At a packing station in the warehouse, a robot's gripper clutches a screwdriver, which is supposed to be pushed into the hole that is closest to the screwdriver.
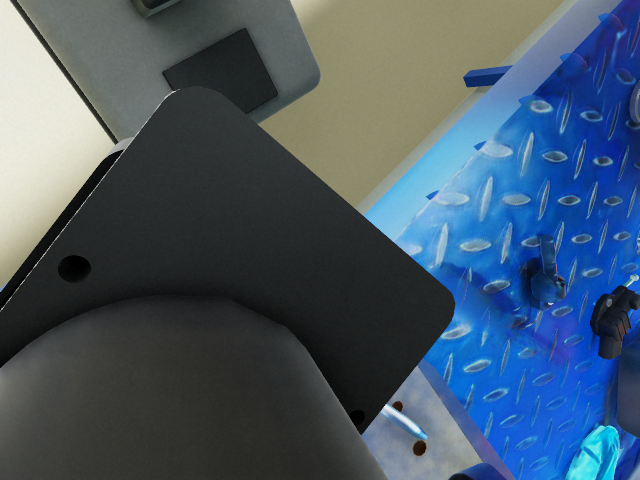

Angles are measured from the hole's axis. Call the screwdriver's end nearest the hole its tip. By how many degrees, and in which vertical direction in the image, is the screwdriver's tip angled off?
3° down

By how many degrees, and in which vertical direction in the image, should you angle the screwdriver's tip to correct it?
3° up

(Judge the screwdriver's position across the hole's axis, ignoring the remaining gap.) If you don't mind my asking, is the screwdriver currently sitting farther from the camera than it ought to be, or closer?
closer

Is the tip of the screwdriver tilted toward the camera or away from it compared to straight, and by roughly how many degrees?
Toward the camera, 16°

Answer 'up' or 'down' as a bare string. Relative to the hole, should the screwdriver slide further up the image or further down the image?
down

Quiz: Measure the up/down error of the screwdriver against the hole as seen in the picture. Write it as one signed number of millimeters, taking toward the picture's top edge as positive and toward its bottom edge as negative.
+5.6 mm

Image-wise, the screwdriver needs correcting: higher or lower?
Lower
